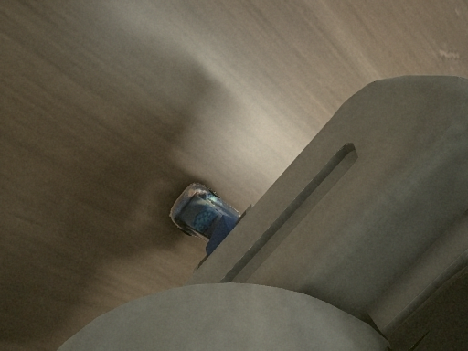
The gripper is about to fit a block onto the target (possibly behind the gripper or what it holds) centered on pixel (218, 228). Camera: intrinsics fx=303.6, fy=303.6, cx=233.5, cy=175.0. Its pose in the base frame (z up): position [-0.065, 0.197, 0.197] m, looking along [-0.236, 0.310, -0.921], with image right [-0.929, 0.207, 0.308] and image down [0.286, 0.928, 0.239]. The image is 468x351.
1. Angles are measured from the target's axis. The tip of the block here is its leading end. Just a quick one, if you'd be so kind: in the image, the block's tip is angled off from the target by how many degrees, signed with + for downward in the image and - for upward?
-5°
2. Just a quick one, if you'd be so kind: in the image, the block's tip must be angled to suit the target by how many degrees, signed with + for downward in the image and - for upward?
+5°
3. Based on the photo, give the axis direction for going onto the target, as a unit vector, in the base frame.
[0.00, 0.00, -1.00]
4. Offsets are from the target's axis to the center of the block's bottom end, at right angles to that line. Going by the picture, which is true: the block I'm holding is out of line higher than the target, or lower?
lower
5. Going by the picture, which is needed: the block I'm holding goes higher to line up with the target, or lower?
higher
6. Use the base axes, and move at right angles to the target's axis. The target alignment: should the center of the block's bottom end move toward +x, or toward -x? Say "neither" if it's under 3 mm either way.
+x
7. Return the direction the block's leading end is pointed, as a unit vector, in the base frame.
[-0.13, -0.06, -0.99]
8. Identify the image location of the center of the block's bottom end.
(231, 237)
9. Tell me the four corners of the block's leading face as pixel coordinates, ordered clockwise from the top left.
(222, 213), (258, 227), (240, 259), (204, 248)
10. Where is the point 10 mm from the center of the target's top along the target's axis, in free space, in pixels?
(222, 234)
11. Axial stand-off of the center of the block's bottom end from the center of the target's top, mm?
12 mm
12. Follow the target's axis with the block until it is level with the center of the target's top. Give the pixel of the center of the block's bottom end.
(226, 229)
